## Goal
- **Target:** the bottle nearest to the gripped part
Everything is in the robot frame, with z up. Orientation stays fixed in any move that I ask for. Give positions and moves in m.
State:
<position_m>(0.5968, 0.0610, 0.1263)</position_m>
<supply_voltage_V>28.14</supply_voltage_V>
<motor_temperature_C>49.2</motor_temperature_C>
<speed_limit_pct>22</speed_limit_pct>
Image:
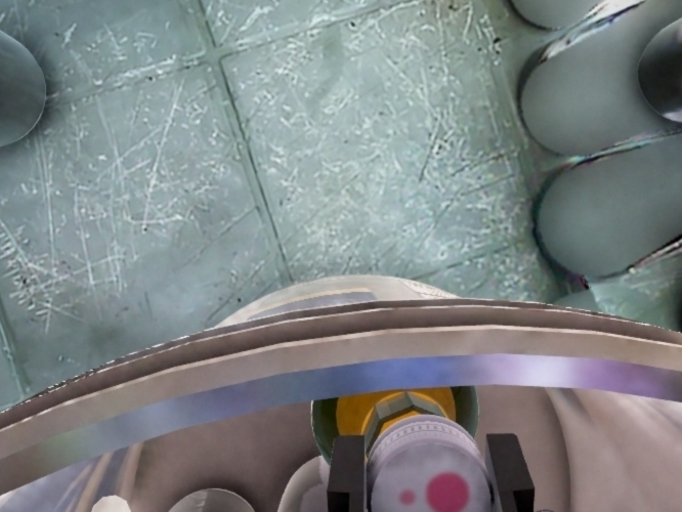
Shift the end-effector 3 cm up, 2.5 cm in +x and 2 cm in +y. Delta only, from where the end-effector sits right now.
(0.0250, 0.0200, 0.0300)
